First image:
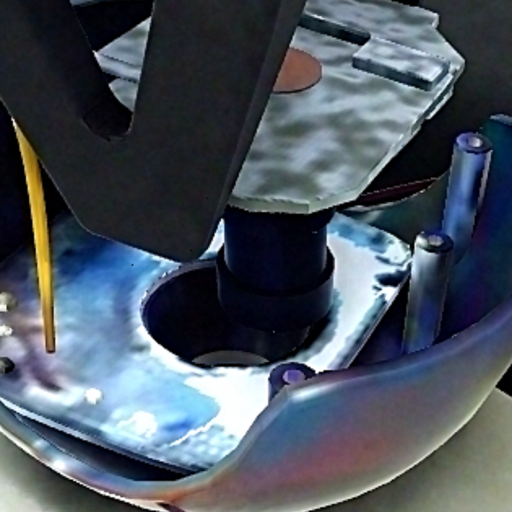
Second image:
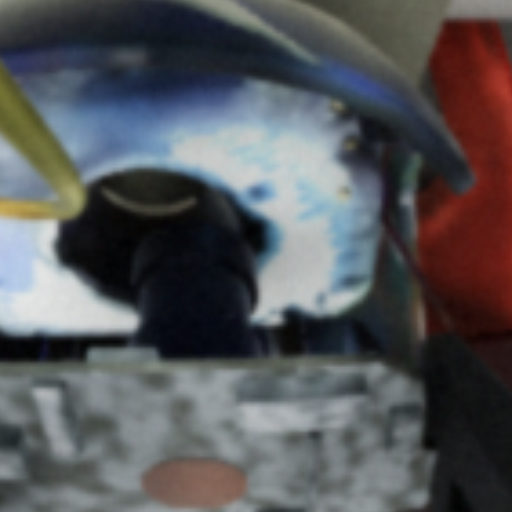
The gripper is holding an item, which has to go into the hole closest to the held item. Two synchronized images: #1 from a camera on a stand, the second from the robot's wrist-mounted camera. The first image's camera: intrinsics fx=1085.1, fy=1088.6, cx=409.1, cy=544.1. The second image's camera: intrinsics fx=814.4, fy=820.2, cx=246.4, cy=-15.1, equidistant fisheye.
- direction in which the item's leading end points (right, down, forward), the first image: [-0.09, 0.64, 0.77]
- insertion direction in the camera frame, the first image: [-0.11, 0.64, 0.76]
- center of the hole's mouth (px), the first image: (229, 309)
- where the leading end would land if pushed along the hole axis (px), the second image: (194, 262)
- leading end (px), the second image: (194, 263)
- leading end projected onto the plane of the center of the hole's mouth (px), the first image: (275, 299)
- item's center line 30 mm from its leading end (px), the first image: (275, 96)
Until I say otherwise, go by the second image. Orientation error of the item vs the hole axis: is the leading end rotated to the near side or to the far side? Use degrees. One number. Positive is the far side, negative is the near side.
0
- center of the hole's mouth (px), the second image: (149, 240)
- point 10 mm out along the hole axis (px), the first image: (227, 248)
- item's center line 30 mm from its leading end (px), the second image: (194, 457)
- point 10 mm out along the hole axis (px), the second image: (147, 297)
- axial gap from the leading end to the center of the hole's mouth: 0.3 mm
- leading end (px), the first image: (275, 297)
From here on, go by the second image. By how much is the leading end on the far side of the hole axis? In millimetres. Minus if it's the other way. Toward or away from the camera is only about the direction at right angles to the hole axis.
3.8
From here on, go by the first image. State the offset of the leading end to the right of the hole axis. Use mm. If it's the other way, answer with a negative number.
6.5
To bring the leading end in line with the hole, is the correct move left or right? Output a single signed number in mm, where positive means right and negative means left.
-6.5
